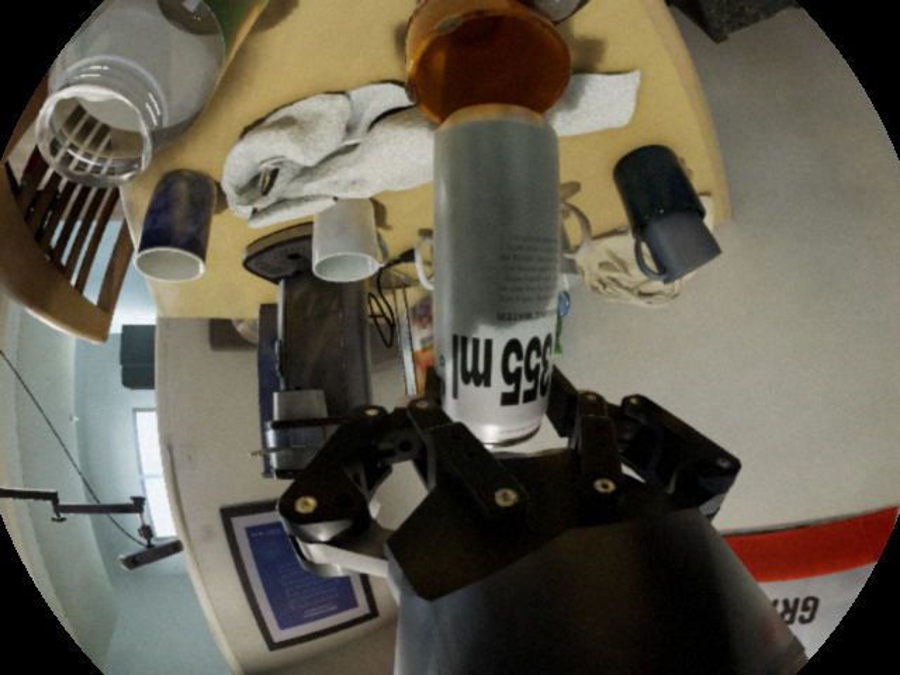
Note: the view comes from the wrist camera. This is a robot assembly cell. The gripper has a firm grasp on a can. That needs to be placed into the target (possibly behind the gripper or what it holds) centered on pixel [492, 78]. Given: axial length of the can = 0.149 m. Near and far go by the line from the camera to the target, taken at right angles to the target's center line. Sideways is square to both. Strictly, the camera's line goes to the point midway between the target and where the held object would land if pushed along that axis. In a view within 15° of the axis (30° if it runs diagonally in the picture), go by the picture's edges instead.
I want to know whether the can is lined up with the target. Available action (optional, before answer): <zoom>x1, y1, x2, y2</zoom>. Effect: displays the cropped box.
<zoom>340, 0, 900, 560</zoom>
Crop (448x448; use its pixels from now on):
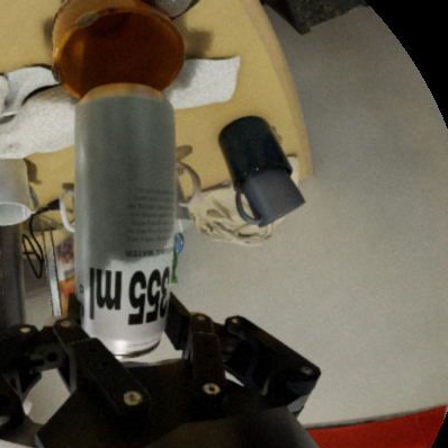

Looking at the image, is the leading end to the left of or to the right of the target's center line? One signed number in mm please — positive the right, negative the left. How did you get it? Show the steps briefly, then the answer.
Leading end at (124, 97), target at (122, 63)
Gap along the axis ≈ 30.3 mm
Pushed straight in, it lands at (114, 69)
Its miss has a component of 9.7 px to the left
Scale that way ≈ 1.53 px/mm
Offset = 9.7 / 1.53 = 6.3 mm
Final answer: -6.3

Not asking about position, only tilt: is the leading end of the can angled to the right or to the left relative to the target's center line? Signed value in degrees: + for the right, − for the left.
16

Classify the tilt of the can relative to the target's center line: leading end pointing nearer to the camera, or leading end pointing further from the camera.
nearer

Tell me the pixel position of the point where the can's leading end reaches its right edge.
(164, 97)

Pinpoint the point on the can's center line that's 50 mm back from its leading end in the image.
(125, 178)

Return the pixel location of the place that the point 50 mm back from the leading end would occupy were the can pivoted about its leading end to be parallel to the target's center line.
(145, 165)
